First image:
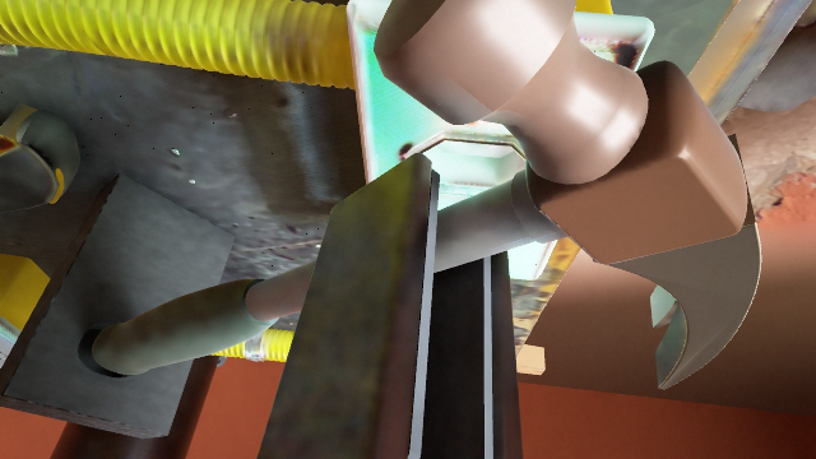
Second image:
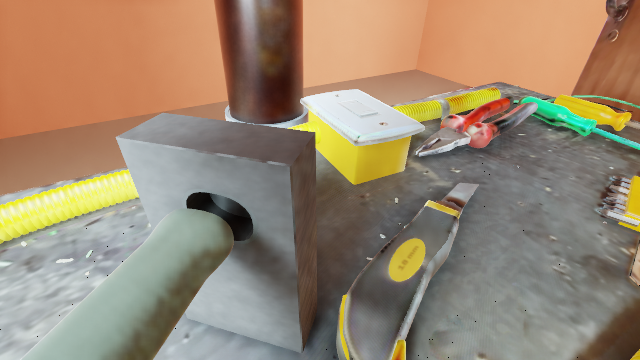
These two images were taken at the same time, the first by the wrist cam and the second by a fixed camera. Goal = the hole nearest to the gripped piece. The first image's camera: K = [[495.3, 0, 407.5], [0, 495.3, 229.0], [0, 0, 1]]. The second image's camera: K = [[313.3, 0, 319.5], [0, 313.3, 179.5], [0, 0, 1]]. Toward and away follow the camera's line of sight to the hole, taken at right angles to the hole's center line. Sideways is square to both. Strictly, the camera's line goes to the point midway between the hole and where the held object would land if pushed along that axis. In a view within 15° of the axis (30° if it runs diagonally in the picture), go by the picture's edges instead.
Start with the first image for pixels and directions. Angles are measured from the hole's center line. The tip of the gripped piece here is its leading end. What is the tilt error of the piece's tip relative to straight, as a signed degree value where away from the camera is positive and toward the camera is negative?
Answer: +7°

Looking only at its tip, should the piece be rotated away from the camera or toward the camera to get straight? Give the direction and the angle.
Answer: Toward the camera, 7°

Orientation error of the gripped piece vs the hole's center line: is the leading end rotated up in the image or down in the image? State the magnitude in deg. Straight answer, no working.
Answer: 0°

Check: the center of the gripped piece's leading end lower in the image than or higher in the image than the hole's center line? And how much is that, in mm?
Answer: 1.5 mm lower

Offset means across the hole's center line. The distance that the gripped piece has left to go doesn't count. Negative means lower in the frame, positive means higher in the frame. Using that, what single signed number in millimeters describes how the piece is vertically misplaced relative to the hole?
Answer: -1.5 mm
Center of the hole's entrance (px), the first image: (113, 350)
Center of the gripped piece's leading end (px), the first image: (123, 350)
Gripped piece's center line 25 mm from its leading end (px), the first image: (142, 343)
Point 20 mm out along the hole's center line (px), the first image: (133, 342)
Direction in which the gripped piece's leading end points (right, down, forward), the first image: [-0.70, 0.27, 0.66]
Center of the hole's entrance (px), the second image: (219, 217)
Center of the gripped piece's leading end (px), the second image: (203, 229)
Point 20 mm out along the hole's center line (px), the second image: (187, 254)
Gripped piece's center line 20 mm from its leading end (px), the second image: (169, 268)
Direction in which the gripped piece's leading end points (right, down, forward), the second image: [0.20, -0.47, 0.86]
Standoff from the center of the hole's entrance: 8.9 mm
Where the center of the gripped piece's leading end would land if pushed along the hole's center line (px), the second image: (216, 214)
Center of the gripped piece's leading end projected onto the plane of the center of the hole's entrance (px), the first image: (114, 353)
